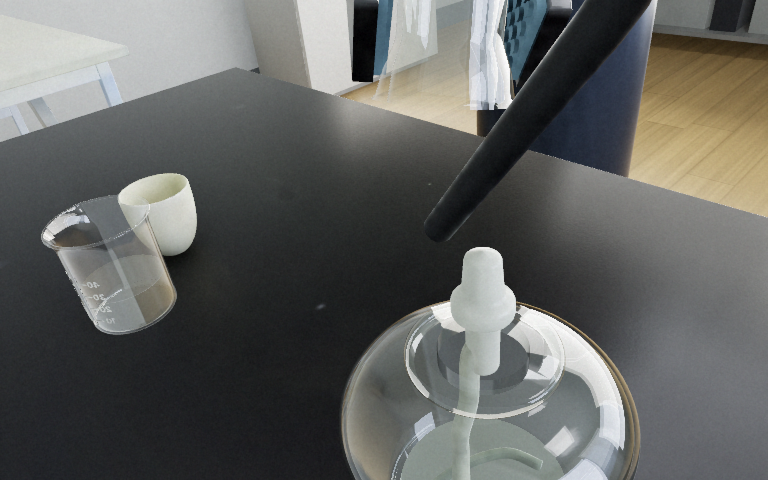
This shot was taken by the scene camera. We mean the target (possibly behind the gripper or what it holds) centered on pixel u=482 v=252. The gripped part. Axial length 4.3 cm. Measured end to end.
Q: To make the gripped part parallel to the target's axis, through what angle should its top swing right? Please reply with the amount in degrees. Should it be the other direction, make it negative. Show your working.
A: Lower end at (444, 104)
20 mm back along its center line: (451, 13)
If it were straight, that would be at (440, 15)
The difference has a component of 10.0 px right
At about 4.57 px/mm, that's 10.0 / 4.57 = 2.2 mm
Its top leans asin(2.2 / 20) = 6° that way, so its lower end points left
=> -6
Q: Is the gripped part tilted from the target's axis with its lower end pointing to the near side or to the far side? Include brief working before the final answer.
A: If it were straight, the gripped part would be seen about 70° from end-on
It's seen about 86° from end-on
Its top leans 86 - 70 = 16° to the far side, so its lower end points to the near side
=> Near side
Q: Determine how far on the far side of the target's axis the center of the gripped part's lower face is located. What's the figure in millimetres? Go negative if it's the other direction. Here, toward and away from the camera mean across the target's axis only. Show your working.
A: Lower end at (444, 104), target at (482, 252)
Gap along the axis ≈ 37.9 mm
Pushed straight on, it lands at (449, 237)
Its miss has a component of 15.7 px to the far side
Scale that way ≈ 2.12 px/mm
Offset = 15.7 / 2.12 = 7.4 mm
=> 7.4
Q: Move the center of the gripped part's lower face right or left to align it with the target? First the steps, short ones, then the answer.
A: Lower end at (444, 104), target at (482, 252)
Gap along the axis ≈ 37.9 mm
Pushed straight on, it lands at (449, 237)
Its miss has a component of 33.1 px left
Scale that way ≈ 3.78 px/mm
Offset = 33.1 / 3.78 = 8.8 mm
=> Right
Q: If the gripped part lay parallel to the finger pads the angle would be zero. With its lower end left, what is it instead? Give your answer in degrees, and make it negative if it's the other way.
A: 0
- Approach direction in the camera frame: [0.10, 0.83, 0.55]
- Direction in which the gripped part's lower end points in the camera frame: [-0.05, 0.95, 0.31]
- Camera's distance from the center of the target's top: 14.7 cm
